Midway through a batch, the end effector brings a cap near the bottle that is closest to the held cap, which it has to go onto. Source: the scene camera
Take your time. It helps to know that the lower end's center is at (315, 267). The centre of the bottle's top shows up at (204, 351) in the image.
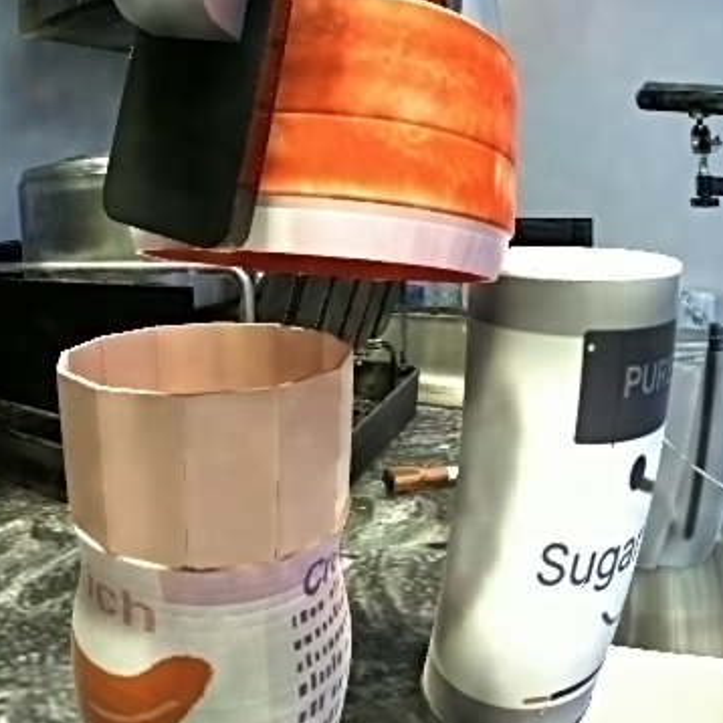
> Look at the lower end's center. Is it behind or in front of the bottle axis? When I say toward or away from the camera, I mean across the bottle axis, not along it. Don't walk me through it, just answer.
In front

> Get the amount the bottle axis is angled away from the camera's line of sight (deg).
77 deg

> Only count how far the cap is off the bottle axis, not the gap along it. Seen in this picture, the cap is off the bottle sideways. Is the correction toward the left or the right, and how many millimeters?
Toward the left, 22.6 mm

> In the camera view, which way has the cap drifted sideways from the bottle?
To the right

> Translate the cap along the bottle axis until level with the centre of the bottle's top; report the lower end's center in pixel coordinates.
(316, 372)

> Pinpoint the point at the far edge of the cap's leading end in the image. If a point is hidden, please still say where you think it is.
(299, 273)

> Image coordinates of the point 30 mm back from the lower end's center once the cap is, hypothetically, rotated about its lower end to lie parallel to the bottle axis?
(306, 101)

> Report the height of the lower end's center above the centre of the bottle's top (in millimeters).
19.5 mm

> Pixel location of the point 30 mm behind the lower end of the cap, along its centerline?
(323, 107)

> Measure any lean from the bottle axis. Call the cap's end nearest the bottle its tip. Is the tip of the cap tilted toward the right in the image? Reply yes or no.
no

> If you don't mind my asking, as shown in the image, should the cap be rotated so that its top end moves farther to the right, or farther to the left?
Its top end should move 7° farther to the left.

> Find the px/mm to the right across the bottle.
4.6

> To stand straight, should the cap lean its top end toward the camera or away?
toward

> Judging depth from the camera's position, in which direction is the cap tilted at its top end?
Away from the camera's position
